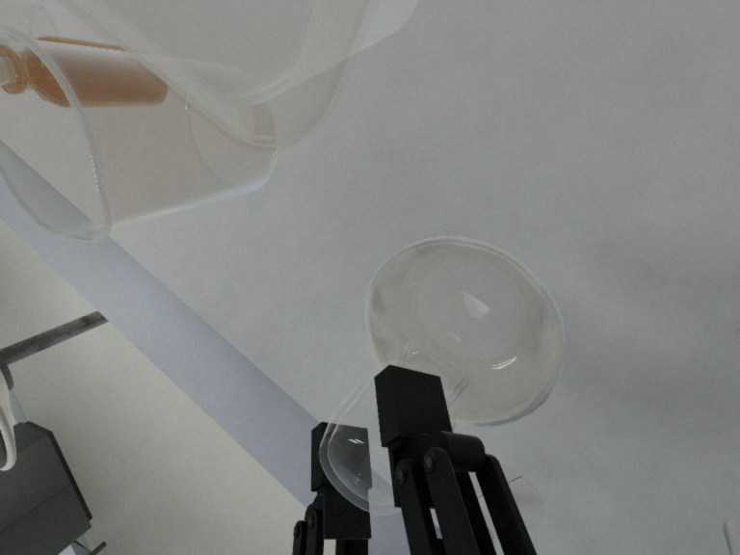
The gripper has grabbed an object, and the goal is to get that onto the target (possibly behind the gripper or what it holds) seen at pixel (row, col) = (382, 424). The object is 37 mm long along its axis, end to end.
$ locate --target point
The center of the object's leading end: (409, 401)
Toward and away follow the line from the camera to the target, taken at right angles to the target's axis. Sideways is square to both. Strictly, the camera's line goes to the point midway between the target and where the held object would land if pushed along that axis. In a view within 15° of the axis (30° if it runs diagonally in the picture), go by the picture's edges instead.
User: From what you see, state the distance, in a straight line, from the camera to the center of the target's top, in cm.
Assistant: 15.1 cm

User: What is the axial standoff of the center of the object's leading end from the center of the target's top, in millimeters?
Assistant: 10

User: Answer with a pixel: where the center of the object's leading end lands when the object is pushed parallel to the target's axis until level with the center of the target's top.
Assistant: (420, 384)

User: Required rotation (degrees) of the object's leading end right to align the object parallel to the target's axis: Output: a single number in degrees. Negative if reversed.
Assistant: -1.1

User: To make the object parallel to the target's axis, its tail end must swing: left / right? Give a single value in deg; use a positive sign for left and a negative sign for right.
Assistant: -1.1

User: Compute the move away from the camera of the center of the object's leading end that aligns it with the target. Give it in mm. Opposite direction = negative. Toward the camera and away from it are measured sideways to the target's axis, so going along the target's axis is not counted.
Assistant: -2

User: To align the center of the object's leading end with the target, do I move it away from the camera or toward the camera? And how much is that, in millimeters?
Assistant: 2 mm toward

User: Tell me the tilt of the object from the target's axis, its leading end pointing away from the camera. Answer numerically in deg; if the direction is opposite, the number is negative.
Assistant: -0.9
